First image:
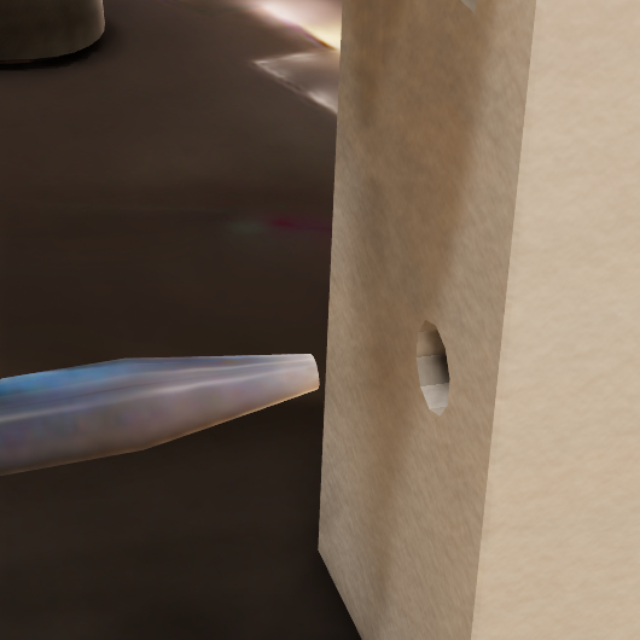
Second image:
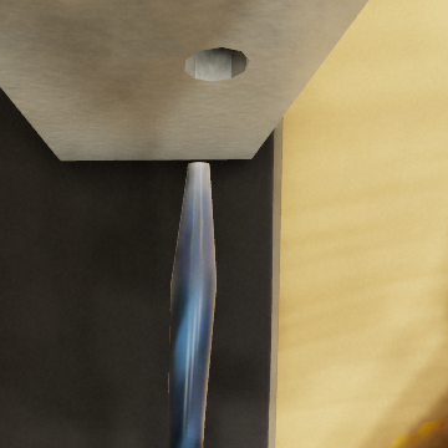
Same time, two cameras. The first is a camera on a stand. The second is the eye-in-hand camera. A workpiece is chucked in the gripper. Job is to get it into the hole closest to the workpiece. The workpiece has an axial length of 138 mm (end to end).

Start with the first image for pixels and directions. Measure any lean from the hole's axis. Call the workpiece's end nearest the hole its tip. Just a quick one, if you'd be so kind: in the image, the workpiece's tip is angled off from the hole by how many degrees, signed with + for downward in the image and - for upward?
-4°
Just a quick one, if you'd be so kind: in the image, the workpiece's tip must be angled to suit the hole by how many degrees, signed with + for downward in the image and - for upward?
+4°
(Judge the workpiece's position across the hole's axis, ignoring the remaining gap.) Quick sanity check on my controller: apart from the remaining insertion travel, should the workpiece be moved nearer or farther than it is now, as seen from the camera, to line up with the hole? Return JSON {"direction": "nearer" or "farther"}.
{"direction": "nearer"}
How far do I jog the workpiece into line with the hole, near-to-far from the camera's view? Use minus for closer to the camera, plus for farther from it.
-3 mm
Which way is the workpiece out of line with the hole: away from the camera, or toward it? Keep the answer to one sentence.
It is out of line away from the camera.
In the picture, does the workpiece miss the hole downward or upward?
It misses upward in the picture.
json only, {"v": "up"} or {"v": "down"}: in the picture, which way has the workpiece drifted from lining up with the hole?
{"v": "up"}
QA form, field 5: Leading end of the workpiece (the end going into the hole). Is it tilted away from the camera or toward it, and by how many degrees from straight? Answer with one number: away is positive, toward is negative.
-4°
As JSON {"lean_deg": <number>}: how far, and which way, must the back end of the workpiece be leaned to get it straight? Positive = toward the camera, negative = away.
{"lean_deg": 4}
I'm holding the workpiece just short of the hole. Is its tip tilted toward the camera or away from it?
Toward the camera.
